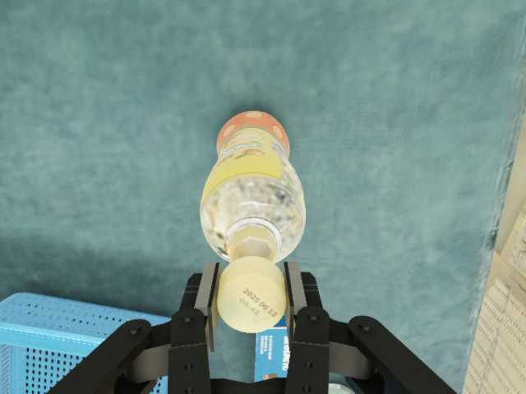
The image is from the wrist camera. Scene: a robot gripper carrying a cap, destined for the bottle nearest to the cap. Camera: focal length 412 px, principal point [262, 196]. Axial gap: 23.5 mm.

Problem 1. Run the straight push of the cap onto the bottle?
No. Swing the cap's rear end 4.6 degrees further from the camera, pivoting on its leading end. Then guide it straight on.

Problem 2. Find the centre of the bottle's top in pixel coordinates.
[253, 257]

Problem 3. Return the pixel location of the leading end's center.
[252, 285]

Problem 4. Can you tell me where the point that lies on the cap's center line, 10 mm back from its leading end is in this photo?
[251, 296]

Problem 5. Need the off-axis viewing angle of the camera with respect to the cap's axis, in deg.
31.2 degrees

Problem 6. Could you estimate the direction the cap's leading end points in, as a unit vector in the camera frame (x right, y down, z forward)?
[-0.01, -0.33, 0.94]

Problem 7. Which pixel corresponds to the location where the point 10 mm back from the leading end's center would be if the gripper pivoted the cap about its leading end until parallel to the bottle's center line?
[252, 298]

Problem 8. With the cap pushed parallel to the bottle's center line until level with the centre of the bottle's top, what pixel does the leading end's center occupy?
[252, 258]
